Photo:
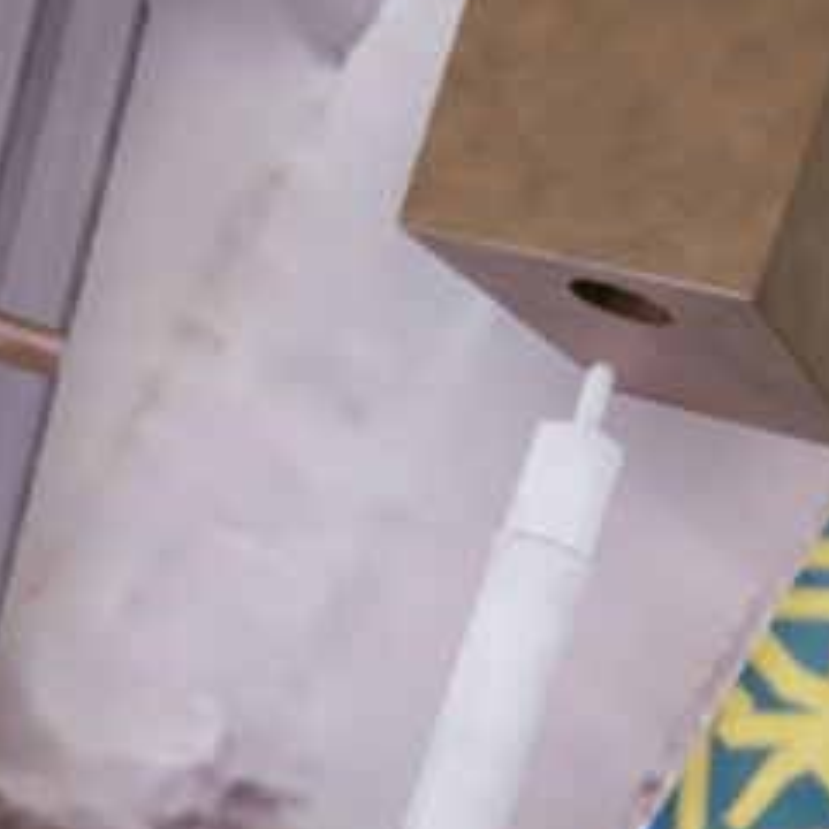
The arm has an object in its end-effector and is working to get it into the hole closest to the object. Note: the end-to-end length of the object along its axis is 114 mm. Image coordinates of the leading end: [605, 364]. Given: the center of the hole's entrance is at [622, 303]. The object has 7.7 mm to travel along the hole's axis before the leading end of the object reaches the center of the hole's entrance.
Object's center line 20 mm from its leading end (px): [547, 542]

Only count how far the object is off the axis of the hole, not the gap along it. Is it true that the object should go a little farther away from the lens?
Yes

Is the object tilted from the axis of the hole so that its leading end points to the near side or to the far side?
Far side

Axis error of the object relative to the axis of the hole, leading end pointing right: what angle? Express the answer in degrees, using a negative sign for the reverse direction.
0
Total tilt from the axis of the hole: 9 deg
